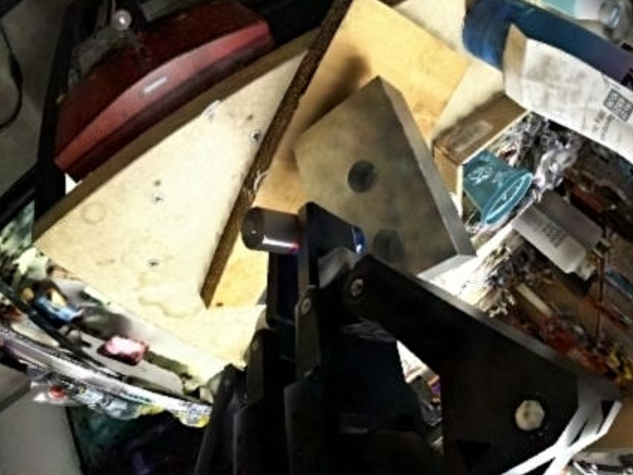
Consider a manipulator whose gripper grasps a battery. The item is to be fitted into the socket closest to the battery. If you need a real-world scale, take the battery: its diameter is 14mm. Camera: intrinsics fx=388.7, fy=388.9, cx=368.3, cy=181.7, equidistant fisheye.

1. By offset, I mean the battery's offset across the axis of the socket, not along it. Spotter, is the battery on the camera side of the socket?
Yes
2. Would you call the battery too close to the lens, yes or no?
Yes
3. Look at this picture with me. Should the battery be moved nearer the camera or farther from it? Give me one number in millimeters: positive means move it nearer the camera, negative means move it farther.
-5.0 mm
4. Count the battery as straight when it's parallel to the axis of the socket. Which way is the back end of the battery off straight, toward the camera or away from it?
Away from the camera, by 3.9°.
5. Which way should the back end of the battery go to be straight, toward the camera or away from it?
Toward the camera, by 3.9°.
